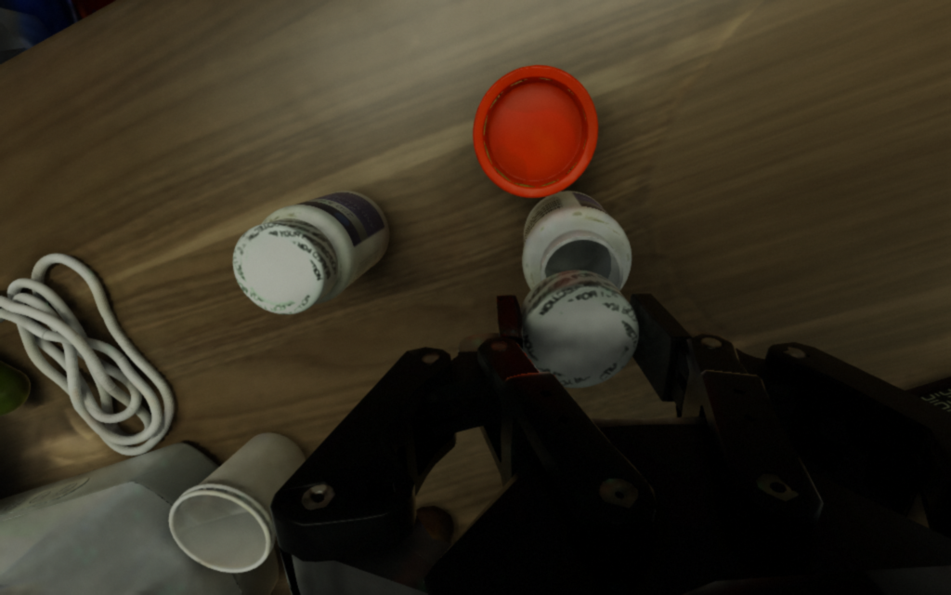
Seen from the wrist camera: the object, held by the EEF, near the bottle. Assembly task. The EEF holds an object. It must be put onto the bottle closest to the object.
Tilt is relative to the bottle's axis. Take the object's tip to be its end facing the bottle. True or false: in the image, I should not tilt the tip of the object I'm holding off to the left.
True
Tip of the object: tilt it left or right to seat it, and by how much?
Right by 4°
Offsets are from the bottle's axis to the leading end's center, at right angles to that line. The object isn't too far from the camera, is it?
Yes, it is.
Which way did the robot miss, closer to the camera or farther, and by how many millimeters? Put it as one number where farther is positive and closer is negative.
+10.0 mm
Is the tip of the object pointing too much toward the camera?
Yes
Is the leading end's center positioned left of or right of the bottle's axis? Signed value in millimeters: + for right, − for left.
-7.8
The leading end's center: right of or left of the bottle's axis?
left
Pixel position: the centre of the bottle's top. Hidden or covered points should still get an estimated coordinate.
(581, 276)
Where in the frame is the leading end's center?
(571, 317)
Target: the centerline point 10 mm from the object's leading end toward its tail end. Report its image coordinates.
(576, 330)
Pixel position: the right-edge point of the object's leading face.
(623, 301)
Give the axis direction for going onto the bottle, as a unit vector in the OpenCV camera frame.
[0.11, -0.33, 0.94]
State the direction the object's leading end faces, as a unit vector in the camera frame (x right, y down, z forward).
[0.00, -0.41, 0.91]
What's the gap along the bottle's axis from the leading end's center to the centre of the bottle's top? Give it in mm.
13.0 mm
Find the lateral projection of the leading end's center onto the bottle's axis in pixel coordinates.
(585, 287)
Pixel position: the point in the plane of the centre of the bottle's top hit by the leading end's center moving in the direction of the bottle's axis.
(568, 305)
